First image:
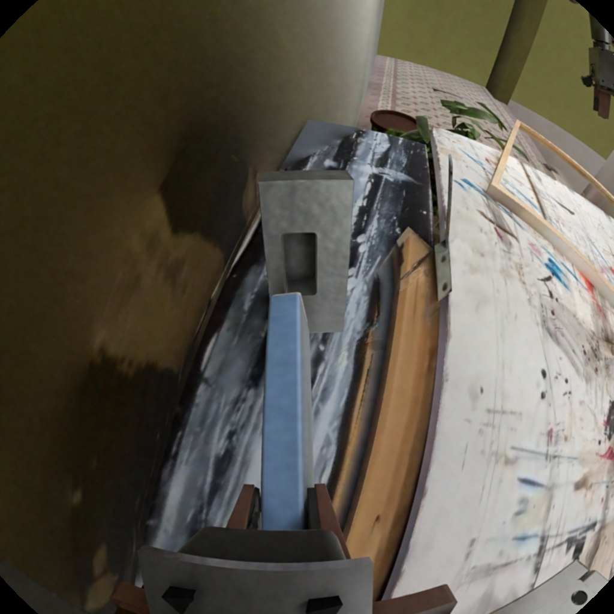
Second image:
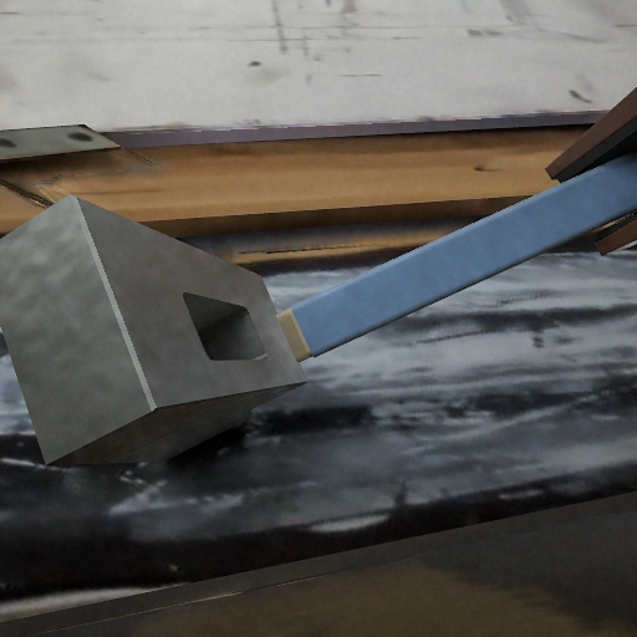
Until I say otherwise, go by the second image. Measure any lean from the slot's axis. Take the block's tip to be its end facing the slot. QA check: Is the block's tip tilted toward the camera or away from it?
The tip is tilted 13° toward the camera.

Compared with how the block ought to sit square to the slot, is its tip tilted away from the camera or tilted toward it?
Toward it

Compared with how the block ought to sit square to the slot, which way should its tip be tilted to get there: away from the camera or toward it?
Away from the camera

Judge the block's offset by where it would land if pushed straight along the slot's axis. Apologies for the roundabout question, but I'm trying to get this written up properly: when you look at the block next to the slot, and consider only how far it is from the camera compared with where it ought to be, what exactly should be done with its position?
Move it closer to the camera

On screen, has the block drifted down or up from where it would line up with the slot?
Down

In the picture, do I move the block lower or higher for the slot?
Move it higher in the picture.

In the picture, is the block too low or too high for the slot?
It's too low in the picture.

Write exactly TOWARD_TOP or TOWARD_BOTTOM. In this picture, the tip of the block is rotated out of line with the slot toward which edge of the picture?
TOWARD_TOP
